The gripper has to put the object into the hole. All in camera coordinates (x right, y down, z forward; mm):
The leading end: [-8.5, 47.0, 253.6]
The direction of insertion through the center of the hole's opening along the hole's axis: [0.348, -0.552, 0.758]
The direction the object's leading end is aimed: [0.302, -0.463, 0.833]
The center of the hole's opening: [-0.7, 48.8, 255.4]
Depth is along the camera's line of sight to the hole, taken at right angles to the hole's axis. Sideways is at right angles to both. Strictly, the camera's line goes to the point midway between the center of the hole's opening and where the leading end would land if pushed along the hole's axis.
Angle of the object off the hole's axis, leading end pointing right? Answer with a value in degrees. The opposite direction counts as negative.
0
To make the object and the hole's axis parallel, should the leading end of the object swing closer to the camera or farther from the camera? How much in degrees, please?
7° closer
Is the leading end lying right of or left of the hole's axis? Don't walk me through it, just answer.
Left
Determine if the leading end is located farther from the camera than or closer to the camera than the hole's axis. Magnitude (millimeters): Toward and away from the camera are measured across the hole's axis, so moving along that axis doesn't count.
0.1 mm closer
